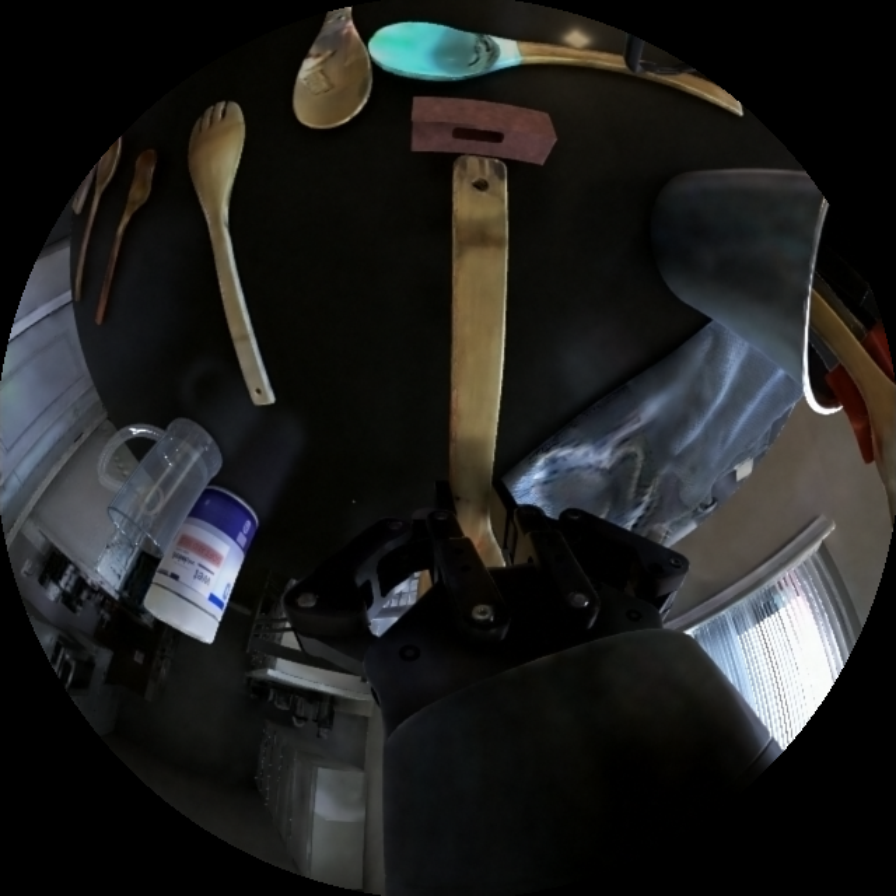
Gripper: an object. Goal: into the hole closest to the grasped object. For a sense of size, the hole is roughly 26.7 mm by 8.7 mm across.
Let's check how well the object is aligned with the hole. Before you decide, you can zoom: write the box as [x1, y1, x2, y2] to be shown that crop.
[330, 120, 580, 370]
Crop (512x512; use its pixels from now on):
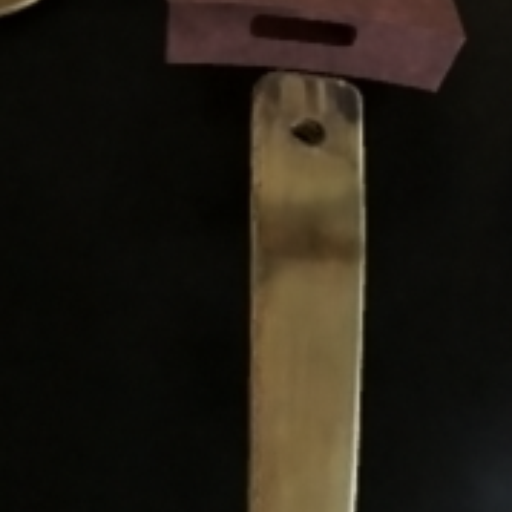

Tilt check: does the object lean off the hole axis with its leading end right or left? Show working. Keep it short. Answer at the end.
Leading end at [308, 78]
50 mm back along its center line: [306, 262]
If it were straight, that would be at [322, 237]
The difference has a component of 18.5 px left
At about 4.83 px/mm, that's 18.5 / 4.83 = 3.8 mm
Its back end leans asin(3.8 / 50) = 4° that way, so its leading end points right
Answer: Right

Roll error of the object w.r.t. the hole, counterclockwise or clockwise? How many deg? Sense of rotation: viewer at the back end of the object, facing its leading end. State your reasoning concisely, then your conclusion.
Across its leading end, its midline runs from [264, 72] to [350, 85]
Matched to the hole, that would run from [264, 74] to [351, 84]
So it's rolled about 3° clockwise
Answer: Clockwise, 3°

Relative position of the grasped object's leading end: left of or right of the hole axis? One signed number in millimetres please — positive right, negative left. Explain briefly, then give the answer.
Leading end at [308, 78], hole at [303, 30]
Gap along the axis ≈ 20.5 mm
Pushed straight in, it lands at [303, 30]
Its miss has a component of 0.9 px left
Scale that way ≈ 4.1 px/mm
Offset = 0.9 / 4.1 = 0.2 mm
Answer: -0.2

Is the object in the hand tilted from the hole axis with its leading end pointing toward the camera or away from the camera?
Toward

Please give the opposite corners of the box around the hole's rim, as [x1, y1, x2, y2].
[247, 13, 361, 48]

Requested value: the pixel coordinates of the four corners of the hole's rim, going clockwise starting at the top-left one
[251, 13], [361, 26], [353, 48], [247, 37]

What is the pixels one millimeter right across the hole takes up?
4.1

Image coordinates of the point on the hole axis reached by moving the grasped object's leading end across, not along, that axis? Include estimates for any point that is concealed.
[309, 78]
